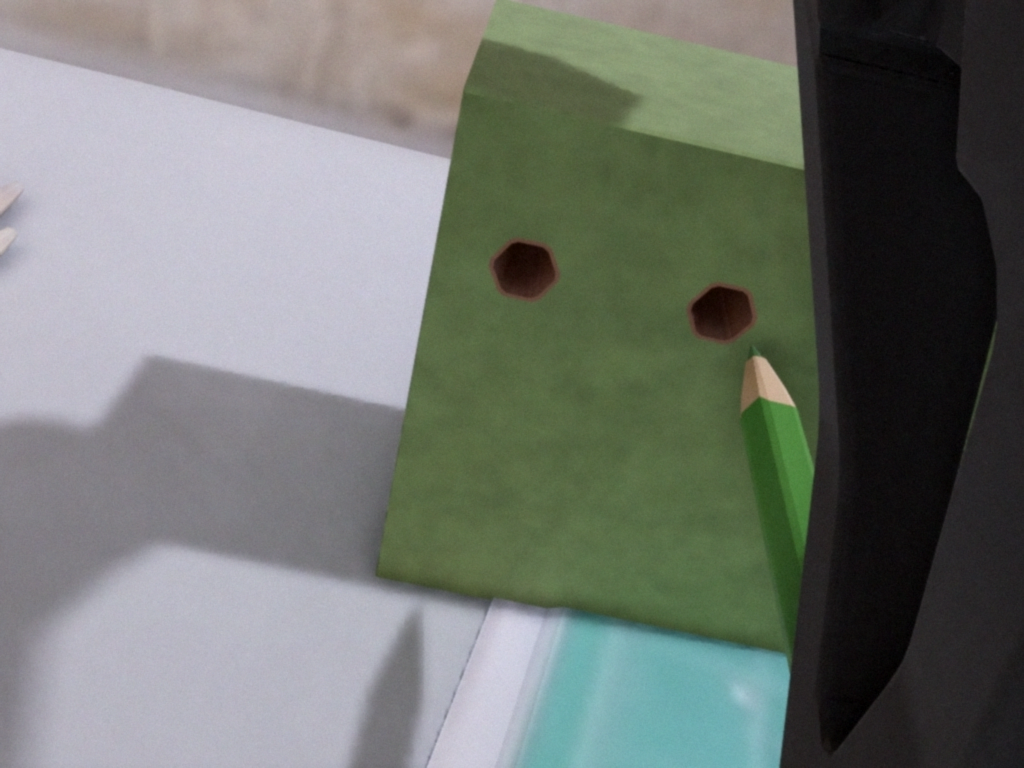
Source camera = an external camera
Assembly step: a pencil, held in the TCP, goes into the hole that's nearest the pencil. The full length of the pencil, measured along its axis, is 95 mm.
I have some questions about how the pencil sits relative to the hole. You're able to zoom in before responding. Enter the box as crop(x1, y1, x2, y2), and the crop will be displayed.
crop(610, 210, 850, 450)
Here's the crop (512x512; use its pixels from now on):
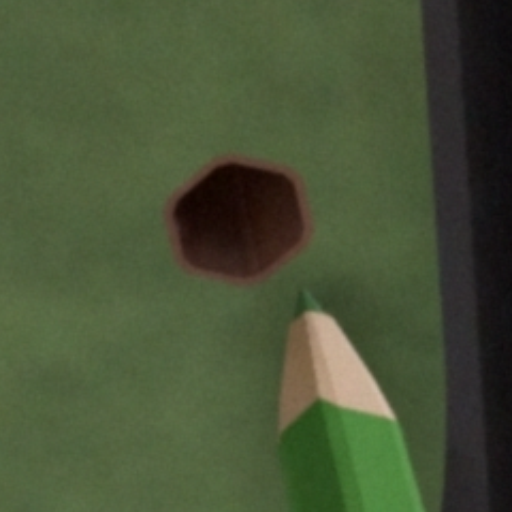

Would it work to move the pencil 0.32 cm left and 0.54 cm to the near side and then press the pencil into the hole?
Yes. It's already straight, so go ahead.

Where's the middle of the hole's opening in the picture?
[238, 221]

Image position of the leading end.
[302, 291]

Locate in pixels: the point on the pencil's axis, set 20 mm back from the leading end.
[342, 456]

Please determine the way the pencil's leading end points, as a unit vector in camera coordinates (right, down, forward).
[0.08, -0.53, 0.85]

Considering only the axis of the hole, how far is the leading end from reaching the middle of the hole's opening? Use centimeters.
0.20 cm

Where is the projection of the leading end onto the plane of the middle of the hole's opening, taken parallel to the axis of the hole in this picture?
[299, 277]

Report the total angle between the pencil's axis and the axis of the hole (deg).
1.2 degrees
